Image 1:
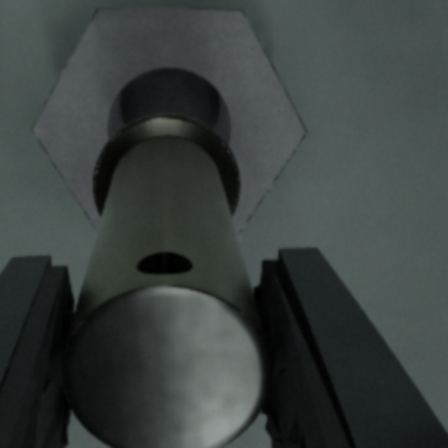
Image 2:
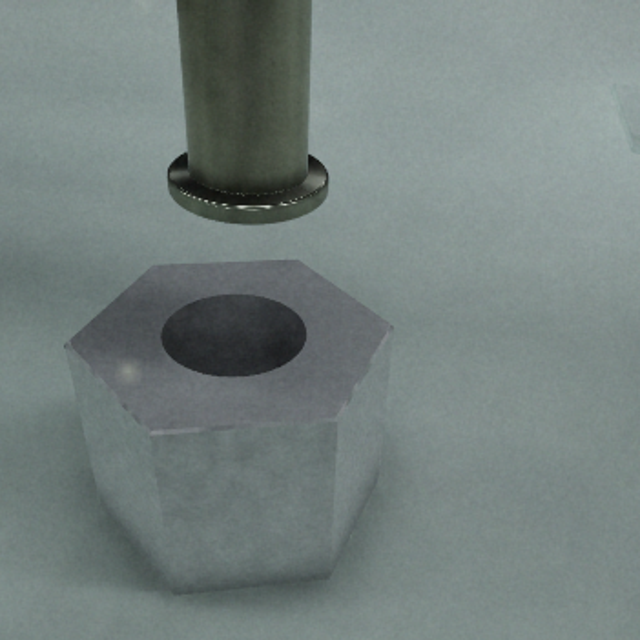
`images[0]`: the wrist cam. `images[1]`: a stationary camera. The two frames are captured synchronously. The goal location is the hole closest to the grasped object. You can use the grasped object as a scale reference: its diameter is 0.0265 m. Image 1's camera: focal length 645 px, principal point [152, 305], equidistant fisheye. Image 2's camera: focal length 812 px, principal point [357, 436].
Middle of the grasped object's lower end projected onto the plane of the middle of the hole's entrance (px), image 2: [254, 338]
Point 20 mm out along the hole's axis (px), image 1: [168, 147]
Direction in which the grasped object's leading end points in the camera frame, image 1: [0.02, -0.45, 0.89]
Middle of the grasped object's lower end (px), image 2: [249, 189]
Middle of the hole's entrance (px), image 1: [169, 128]
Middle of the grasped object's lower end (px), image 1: [166, 183]
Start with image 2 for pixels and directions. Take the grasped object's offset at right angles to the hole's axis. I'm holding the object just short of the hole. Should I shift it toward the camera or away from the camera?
I should shift it away from the camera.
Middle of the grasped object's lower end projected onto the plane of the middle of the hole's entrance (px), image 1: [167, 147]
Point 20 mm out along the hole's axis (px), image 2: [229, 240]
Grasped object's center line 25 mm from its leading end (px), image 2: [245, 29]
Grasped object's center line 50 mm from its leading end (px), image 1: [166, 308]
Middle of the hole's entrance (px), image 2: [234, 332]
